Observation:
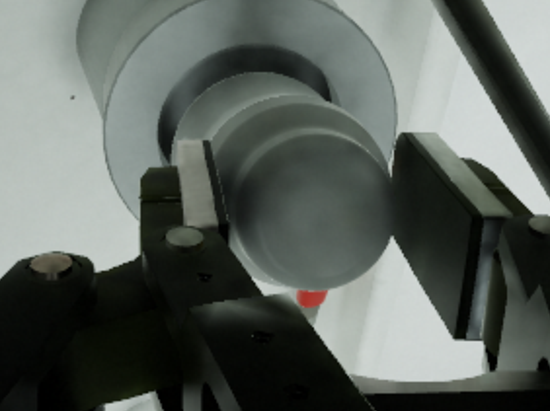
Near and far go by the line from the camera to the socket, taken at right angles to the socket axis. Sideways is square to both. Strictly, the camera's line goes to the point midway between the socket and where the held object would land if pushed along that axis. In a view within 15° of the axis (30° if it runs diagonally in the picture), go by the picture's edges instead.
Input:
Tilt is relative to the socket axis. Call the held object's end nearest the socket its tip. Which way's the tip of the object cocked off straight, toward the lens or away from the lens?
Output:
Away
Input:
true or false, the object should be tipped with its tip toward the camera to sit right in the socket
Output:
true
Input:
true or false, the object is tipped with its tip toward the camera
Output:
false
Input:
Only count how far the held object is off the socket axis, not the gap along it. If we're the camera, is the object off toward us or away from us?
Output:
away from us
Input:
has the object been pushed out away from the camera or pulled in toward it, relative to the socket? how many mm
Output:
pushed out away from the camera, 3.9 mm
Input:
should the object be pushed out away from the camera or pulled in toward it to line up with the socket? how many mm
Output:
pulled in toward the camera, 3.9 mm
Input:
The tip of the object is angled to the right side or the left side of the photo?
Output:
It is angled to the left side.
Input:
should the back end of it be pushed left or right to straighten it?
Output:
left
